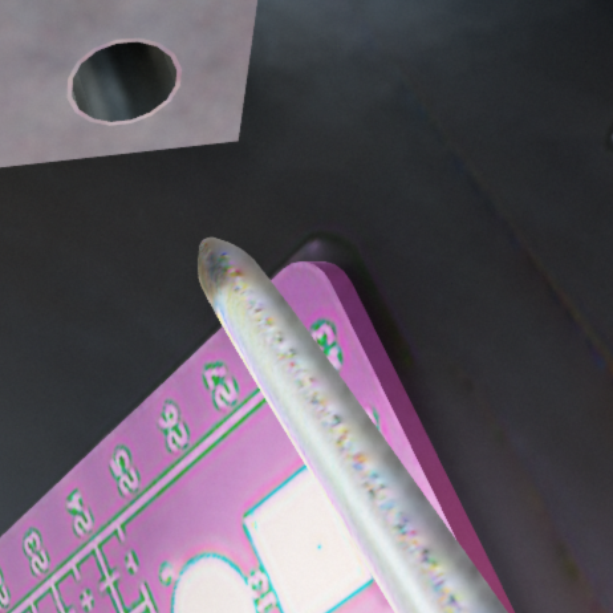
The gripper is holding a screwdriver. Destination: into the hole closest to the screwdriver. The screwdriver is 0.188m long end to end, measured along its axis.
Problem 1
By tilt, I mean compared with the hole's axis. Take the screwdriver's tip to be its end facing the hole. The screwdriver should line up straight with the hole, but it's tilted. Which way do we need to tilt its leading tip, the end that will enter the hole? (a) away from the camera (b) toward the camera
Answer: b

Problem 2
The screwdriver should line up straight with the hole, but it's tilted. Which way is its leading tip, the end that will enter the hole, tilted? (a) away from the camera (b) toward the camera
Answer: a

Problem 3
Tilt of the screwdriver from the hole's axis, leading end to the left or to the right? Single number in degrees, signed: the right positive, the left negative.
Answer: -6.4

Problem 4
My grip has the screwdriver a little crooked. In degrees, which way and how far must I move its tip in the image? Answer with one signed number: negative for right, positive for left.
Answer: -6.4°

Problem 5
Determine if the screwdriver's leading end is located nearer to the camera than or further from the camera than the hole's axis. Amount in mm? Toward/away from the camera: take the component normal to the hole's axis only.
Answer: Nearer, 0.1 mm
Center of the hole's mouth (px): [124, 82]
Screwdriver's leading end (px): [207, 243]
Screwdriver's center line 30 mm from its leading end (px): [389, 534]
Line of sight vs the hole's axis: 44.6°
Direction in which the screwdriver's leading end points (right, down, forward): [-0.46, -0.51, 0.72]
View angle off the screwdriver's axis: 34.7°
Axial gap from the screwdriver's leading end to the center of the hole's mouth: 16.2 mm
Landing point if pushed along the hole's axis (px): [145, 74]
